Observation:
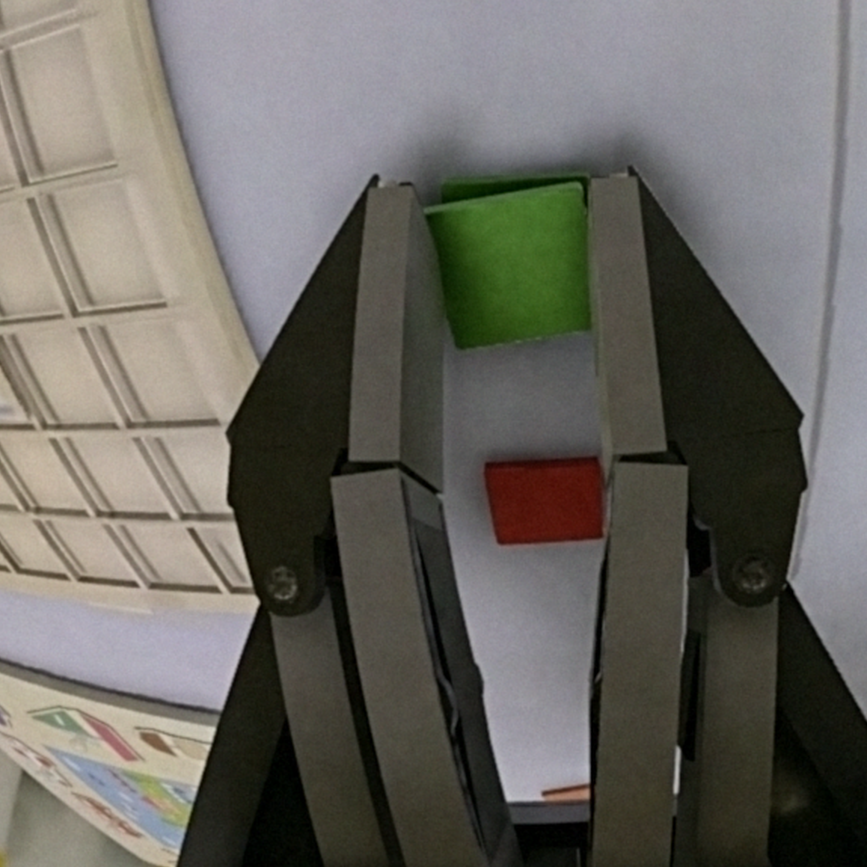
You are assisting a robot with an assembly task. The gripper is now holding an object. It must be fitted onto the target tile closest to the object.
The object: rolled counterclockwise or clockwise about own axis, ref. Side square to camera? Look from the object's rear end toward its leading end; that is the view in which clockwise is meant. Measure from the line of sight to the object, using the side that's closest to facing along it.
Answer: Counterclockwise
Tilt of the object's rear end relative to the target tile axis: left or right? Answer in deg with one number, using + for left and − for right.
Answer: 1
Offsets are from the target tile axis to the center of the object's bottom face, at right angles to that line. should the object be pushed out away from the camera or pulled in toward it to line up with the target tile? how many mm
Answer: pushed out away from the camera, 2.0 mm
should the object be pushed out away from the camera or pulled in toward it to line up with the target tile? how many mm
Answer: pushed out away from the camera, 2.0 mm
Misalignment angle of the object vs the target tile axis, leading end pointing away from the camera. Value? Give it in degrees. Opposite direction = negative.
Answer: -2
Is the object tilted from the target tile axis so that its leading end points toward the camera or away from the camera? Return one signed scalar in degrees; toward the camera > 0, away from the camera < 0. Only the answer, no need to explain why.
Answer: 2
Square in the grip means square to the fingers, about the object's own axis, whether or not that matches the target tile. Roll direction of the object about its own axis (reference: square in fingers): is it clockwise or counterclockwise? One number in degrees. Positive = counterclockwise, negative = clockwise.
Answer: 8
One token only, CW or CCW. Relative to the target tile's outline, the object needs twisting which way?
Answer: CW
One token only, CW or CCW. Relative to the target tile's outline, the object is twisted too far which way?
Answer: CCW
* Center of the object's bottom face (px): (515, 266)
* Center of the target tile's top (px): (519, 248)
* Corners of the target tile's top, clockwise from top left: (439, 182), (591, 175), (594, 307), (454, 314)
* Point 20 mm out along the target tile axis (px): (517, 305)
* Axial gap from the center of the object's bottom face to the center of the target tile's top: 11.0 mm
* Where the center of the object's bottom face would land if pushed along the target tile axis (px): (516, 237)
